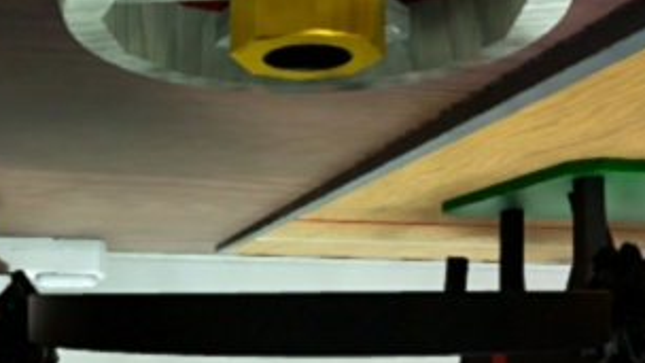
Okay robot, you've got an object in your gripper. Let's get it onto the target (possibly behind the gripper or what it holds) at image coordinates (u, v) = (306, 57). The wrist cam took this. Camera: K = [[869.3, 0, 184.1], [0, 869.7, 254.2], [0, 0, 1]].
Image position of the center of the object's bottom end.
[306, 291]

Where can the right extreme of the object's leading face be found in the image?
[594, 289]

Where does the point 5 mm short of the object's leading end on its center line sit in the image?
[306, 329]

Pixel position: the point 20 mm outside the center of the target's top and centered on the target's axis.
[306, 207]

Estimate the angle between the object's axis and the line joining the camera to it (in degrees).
90.0°

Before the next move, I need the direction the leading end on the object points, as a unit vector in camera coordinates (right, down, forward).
[-0.01, -1.00, 0.04]

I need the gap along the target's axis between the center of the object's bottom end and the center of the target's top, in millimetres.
30.9 mm

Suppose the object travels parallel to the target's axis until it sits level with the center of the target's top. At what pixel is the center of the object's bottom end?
[306, 62]

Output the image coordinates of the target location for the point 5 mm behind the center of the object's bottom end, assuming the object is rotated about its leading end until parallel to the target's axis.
[306, 329]

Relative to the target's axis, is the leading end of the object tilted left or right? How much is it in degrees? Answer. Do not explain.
Left, 0.9°

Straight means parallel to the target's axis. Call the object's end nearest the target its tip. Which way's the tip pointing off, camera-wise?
Toward the camera.

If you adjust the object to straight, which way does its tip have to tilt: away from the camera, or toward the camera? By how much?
Away from the camera, 2.5 degrees

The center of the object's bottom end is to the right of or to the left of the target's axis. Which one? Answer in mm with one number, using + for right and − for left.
0.0

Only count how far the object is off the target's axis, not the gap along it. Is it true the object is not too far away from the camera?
No

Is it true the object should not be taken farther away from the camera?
Yes

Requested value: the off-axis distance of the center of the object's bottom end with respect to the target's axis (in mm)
2.0 mm
